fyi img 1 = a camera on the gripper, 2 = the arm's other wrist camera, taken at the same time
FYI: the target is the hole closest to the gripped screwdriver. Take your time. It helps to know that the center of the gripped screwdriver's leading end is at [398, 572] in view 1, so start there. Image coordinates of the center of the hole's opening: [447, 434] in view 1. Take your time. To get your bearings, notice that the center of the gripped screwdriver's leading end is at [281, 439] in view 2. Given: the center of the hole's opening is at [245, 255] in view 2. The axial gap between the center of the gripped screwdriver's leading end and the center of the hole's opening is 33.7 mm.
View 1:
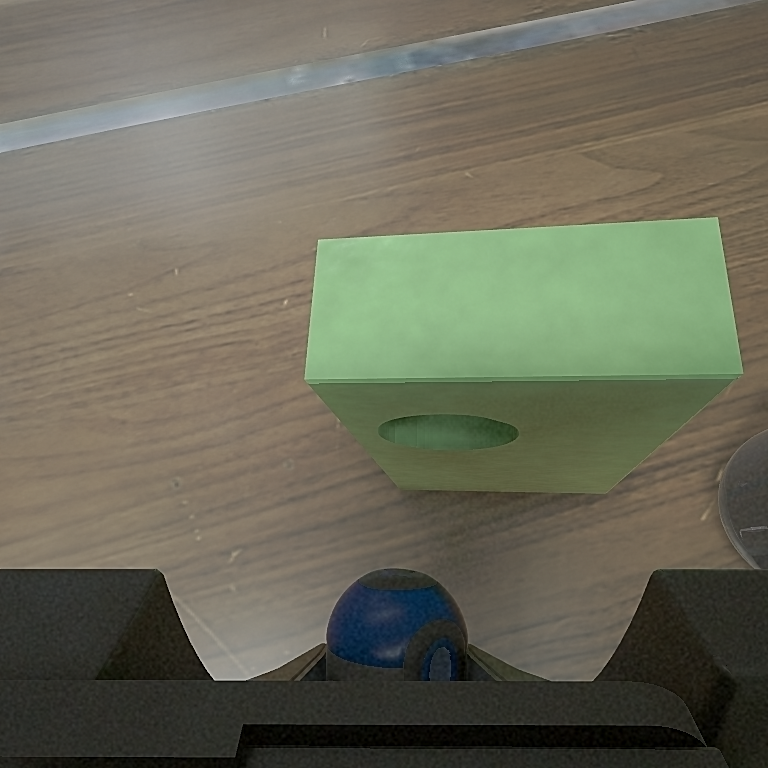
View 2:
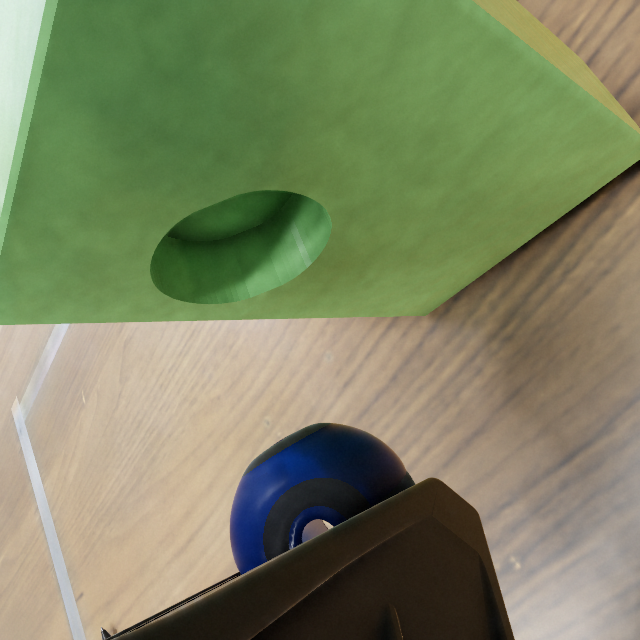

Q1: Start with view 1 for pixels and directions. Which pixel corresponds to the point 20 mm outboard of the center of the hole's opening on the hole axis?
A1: [446, 514]

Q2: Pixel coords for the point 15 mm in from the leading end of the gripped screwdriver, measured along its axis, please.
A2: [397, 636]

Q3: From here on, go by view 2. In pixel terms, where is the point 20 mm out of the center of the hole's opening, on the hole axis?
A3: [278, 346]

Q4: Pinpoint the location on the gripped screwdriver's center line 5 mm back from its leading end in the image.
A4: [294, 463]

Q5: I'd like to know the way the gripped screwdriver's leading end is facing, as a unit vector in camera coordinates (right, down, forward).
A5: [-0.51, -0.84, 0.18]

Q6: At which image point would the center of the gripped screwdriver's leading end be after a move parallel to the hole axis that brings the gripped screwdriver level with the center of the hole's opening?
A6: [229, 288]

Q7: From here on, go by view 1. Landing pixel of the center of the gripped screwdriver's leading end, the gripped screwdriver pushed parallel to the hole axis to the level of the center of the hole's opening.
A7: [403, 436]

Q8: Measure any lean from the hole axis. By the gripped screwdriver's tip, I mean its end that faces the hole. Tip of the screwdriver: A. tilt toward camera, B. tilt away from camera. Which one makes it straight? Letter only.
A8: B

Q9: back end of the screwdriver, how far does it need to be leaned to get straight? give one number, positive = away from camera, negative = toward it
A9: -14°

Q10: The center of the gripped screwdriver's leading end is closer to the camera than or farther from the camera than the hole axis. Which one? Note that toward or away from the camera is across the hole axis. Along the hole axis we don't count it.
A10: Farther

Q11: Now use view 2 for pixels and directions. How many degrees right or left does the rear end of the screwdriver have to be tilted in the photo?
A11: 10° left.

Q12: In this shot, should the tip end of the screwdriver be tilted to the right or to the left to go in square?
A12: It should be tilted to the right.

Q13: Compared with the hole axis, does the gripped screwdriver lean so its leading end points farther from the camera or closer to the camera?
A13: Closer
